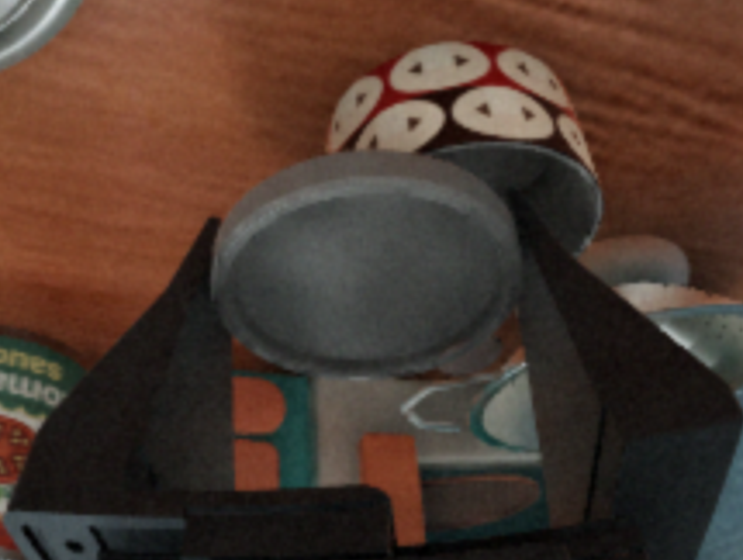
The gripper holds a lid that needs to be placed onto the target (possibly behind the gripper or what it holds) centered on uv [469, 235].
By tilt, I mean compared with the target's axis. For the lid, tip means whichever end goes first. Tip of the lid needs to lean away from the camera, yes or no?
No

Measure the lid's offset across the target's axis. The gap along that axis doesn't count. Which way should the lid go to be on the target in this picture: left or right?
right

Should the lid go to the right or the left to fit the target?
It should go to the right.
